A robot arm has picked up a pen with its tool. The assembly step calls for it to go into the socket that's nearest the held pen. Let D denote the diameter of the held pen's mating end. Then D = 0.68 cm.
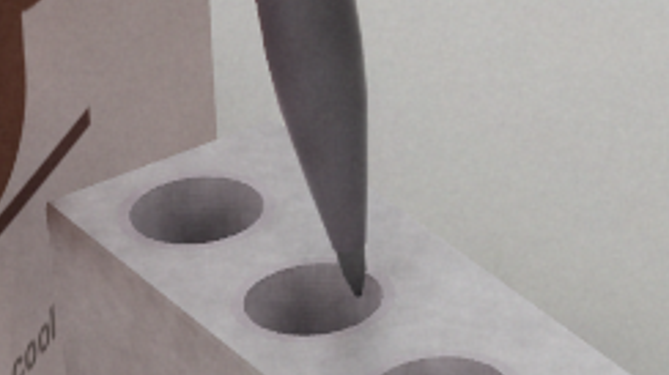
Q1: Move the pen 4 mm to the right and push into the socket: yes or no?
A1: No. That move goes the wrong way. Tilt the pen's top 4° to the right and 2° toward the viewer, pivoting on its bottom. Move the pen 4 mm to the left. Then push it straight in.
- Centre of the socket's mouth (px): (313, 299)
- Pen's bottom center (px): (358, 295)
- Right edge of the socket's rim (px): (383, 292)
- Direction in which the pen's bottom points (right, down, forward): [0.15, 0.87, 0.47]
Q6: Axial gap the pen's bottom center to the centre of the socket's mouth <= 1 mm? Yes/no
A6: Yes
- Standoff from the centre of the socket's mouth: 0 mm
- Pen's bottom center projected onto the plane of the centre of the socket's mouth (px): (358, 295)
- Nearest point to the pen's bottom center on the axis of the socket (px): (313, 298)
